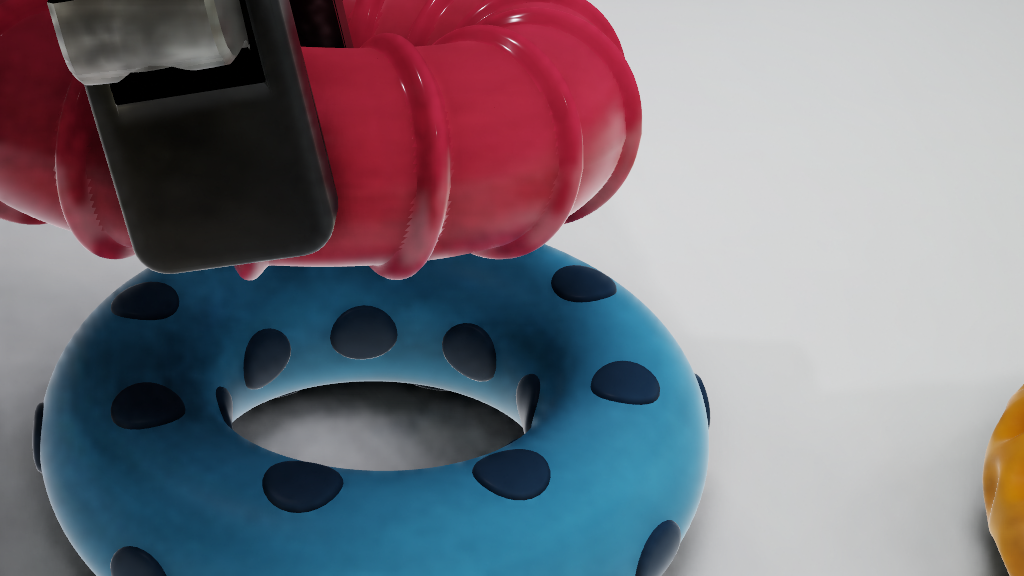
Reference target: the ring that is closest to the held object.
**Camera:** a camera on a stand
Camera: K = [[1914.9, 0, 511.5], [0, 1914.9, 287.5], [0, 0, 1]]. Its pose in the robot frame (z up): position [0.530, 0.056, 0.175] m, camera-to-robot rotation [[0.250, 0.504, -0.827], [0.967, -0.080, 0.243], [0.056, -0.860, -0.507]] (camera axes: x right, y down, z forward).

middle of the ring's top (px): (378, 334)
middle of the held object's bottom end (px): (277, 190)
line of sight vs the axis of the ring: 58°
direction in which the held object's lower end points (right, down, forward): [-0.09, 0.94, 0.33]
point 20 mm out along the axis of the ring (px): (381, 211)
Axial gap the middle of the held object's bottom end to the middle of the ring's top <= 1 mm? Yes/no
no
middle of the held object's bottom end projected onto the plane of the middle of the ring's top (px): (278, 330)
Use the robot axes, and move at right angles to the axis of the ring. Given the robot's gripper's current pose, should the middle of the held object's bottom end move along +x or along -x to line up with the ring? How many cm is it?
+x, 0.35 cm
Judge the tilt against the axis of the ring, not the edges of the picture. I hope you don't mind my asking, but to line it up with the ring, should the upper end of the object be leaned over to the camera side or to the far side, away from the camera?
Camera side
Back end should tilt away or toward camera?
toward
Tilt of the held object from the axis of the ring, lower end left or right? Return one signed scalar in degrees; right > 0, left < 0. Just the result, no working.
-3
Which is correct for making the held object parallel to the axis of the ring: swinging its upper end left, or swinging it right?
left
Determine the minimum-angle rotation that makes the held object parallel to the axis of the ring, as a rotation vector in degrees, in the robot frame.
[5, 10, 0]
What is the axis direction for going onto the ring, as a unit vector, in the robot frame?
[0.00, 0.00, -1.00]
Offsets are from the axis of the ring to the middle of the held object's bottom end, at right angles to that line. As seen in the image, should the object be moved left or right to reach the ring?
Right
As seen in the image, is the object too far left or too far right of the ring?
Too far left
